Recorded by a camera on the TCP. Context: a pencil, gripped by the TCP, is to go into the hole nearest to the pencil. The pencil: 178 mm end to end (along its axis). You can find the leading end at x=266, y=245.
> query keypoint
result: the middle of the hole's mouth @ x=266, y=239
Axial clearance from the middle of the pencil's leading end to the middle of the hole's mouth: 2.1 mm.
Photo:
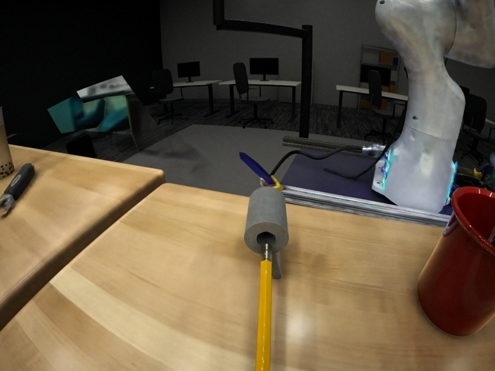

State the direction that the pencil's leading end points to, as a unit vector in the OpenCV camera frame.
[0.07, -0.60, 0.80]
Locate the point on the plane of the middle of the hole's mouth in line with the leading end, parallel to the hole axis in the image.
x=266, y=242
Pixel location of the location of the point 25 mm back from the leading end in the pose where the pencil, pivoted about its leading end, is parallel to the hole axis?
x=265, y=274
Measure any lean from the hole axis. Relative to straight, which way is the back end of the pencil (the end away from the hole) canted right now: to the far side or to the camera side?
Far side
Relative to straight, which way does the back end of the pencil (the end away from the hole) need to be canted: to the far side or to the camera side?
Camera side
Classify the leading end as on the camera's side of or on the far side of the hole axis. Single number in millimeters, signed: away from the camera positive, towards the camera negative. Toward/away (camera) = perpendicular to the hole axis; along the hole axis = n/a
3.3
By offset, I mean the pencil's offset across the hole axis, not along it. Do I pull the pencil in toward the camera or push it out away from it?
Pull it in toward the camera, 3.3 mm.
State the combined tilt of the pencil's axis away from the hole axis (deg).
7.7
